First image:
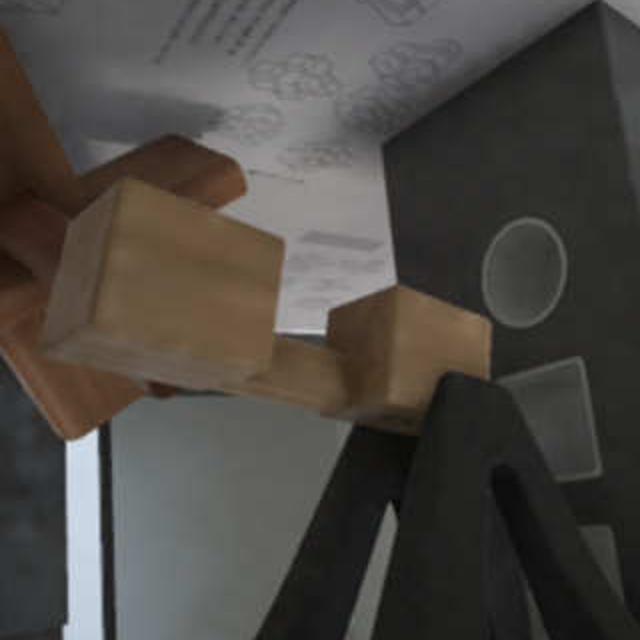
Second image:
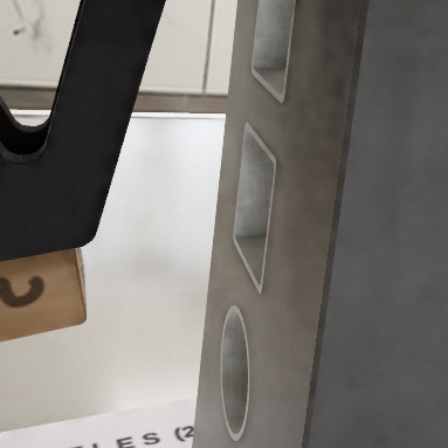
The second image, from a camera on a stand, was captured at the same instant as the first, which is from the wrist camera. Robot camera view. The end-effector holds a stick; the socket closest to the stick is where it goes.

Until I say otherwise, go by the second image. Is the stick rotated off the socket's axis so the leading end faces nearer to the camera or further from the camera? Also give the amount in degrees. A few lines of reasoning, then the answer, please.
If it were straight, the stick would be seen about 87° from end-on
It's seen about 93° from end-on
Its back end leans 93 - 87 = 6° further from the camera, so its leading end points nearer to the camera
So: Nearer, 6 degrees

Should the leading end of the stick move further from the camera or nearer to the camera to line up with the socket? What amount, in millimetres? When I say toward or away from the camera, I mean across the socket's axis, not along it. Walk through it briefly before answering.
The second image: leading end at (78, 246), socket at (252, 203)
The first image: leading end at (453, 379), socket at (545, 424)
Let g be the gap along the axis, d the offset away from the second image's camera, and s the offset downward in the second image
s ≈ 6.6 mm
In the second image it looks 27.6 mm out along the axis: 0.97 g + 0.23 d - 0.01 s = 27.6
In the first image it looks 15.7 mm out along the axis: 0.62 g - 0.68 d + 0.39 s = 15.7
Solving: g = 27.2 mm, d = 5.5 mm
So: Nearer, 5.5 mm

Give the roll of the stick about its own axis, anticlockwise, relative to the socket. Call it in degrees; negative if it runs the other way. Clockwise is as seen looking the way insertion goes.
-3

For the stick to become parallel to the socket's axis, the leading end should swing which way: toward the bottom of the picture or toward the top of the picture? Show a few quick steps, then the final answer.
Leading end at (78, 246)
10 mm back along its center line: (9, 259)
If it were straight, that would be at (8, 248)
The difference has a component of 11.1 px toward the bottom of the picture
At about 6.43 px/mm, that's 11.1 / 6.43 = 1.7 mm
Its back end leans asin(1.7 / 10) = 10° that way, so its leading end points toward the top of the picture
So: Down
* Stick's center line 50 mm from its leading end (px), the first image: (176, 297)
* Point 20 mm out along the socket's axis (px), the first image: (477, 427)
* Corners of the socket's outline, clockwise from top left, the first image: (499, 383), (579, 361), (597, 471), (513, 483)
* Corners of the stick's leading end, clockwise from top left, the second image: (68, 172), (85, 269), (88, 326), (69, 219)
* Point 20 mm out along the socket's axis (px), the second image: (129, 204)
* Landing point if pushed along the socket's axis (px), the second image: (244, 241)
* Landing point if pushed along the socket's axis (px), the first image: (548, 382)

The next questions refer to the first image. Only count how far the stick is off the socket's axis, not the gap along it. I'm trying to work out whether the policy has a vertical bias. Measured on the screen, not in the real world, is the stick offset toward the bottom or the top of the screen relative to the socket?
Top

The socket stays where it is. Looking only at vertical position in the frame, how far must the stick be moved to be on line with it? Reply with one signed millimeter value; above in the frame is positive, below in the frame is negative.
-8.5 mm
